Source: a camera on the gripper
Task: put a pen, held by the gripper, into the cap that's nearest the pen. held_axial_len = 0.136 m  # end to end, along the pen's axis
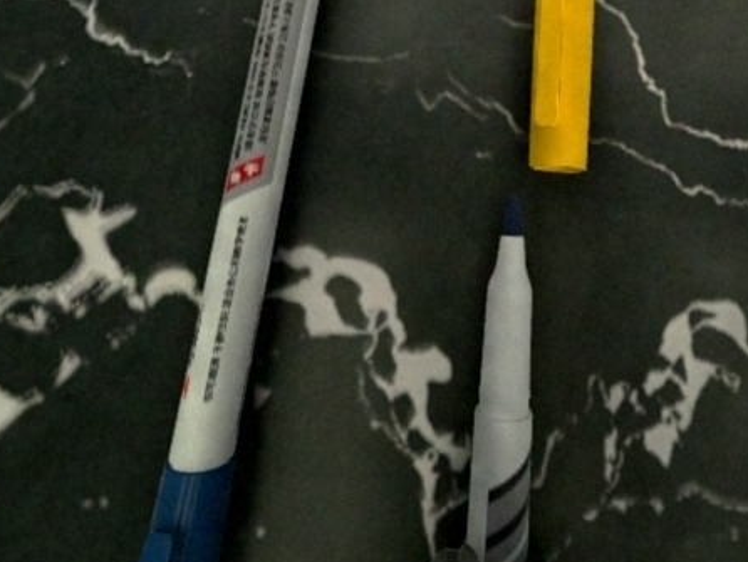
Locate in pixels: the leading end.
(514, 195)
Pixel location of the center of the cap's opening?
(557, 169)
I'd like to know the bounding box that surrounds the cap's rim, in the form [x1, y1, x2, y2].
[533, 166, 581, 171]
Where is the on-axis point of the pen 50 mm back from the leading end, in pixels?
(499, 496)
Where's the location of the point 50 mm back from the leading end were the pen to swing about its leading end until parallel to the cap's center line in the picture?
(495, 497)
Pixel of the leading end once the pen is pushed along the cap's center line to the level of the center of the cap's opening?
(516, 166)
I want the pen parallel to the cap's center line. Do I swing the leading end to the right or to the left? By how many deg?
Right, 1°
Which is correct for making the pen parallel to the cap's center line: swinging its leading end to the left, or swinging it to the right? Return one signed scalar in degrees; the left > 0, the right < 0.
-1
